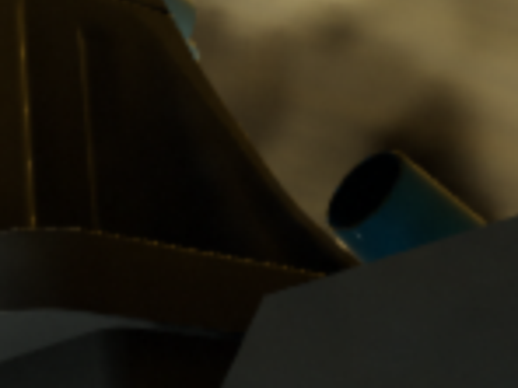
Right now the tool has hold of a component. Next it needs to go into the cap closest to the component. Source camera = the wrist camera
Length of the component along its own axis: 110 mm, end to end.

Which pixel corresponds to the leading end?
(194, 62)
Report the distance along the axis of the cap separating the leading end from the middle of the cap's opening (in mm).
30.0 mm
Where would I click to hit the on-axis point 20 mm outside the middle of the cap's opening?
(256, 87)
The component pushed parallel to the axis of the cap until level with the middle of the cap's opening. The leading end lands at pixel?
(363, 221)
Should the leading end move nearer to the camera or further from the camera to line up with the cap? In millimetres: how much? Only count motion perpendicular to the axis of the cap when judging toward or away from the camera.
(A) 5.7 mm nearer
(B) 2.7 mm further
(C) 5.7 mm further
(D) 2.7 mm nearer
C
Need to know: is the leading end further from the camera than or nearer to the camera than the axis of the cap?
nearer
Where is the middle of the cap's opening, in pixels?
(363, 189)
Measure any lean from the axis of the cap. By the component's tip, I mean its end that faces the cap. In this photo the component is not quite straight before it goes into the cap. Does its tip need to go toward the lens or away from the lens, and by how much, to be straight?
Toward the lens, 14°
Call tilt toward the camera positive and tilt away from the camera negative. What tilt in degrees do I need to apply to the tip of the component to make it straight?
+14°
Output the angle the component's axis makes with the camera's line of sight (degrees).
59 degrees
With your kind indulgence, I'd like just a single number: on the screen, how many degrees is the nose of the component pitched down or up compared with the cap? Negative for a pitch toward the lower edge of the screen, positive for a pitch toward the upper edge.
+6°
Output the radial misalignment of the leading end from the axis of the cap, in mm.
6.5 mm
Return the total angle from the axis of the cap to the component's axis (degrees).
15 degrees
